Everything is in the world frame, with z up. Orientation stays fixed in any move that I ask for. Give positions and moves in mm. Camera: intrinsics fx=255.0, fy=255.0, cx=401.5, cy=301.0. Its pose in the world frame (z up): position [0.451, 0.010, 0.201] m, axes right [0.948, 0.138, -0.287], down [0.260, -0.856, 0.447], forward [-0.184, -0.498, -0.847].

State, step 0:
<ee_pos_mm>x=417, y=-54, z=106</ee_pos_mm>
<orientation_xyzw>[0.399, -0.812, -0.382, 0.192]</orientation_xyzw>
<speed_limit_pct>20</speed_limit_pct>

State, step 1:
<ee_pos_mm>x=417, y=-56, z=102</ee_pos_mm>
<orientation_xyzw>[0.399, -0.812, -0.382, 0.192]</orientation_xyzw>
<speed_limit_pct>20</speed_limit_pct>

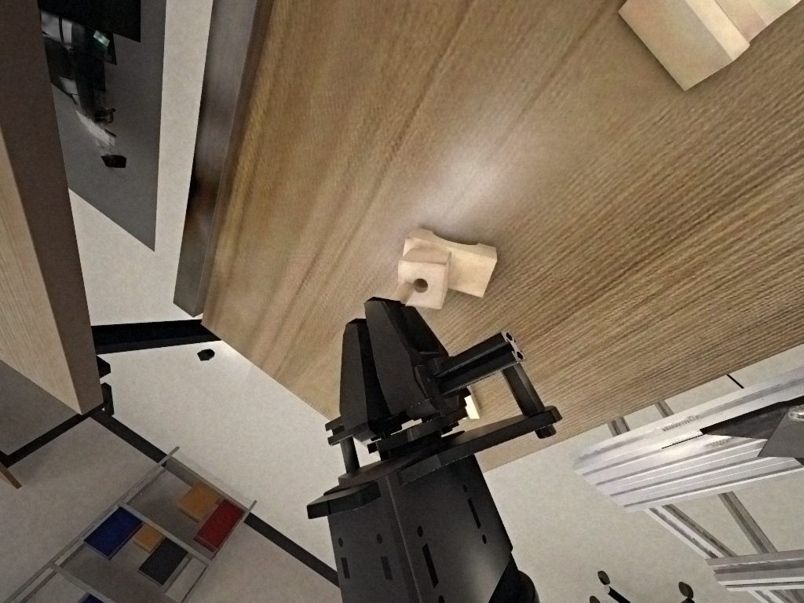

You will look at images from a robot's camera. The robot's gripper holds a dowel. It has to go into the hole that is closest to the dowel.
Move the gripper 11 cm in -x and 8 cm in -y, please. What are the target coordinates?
x=307, y=-136, z=102
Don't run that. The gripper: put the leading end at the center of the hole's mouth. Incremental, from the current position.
x=7, y=3, z=-2
